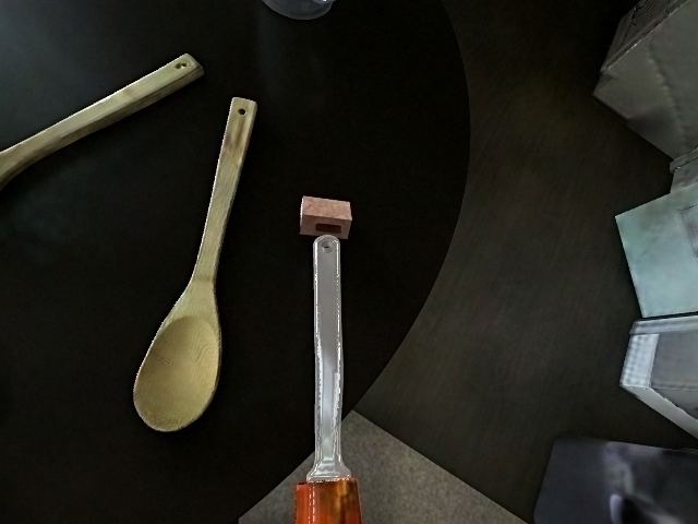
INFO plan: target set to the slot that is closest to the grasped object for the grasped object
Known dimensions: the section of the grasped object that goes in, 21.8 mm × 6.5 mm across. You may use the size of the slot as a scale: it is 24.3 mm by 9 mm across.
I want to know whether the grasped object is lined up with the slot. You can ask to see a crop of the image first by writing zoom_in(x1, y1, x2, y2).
zoom_in(270, 190, 400, 320)
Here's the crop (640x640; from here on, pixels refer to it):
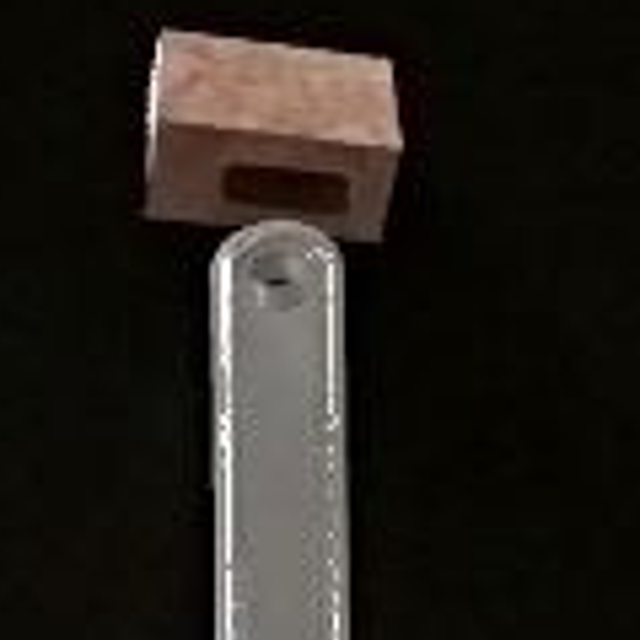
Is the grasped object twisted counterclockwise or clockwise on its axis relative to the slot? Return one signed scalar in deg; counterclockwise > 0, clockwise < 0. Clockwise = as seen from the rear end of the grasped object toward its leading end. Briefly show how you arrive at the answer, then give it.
Across its leading end, its midline runs from (243, 232) to (309, 225)
Matched to the slot, that would run from (243, 226) to (309, 232)
So it's rolled about 17° counterclockwise
Answer: +17
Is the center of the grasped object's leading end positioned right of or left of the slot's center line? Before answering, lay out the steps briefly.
Leading end at (276, 229), slot at (287, 189)
Gap along the axis ≈ 18.0 mm
Pushed straight in, it lands at (274, 167)
Its miss has a component of 12.8 px left
Scale that way ≈ 5.65 px/mm
Offset = 12.8 / 5.65 = 2.3 mm
Answer: Left
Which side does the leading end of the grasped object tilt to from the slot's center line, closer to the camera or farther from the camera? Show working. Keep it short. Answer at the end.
If it were straight, the grasped object would be seen about 37° from end-on
It's seen about 46° from end-on
Its rear end leans 46 - 37 = 9° farther from the camera, so its leading end points closer to the camera
Answer: Closer
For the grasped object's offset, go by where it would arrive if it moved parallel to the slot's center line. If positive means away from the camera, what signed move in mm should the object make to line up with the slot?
+4.9 mm
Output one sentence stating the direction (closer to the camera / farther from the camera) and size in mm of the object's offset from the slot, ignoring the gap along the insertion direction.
The object is 4.9 mm closer to the camera.
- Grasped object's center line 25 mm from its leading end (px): (279, 342)
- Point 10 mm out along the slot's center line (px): (289, 223)
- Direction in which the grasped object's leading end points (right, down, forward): [-0.06, -0.77, 0.64]
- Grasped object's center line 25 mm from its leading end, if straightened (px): (279, 325)
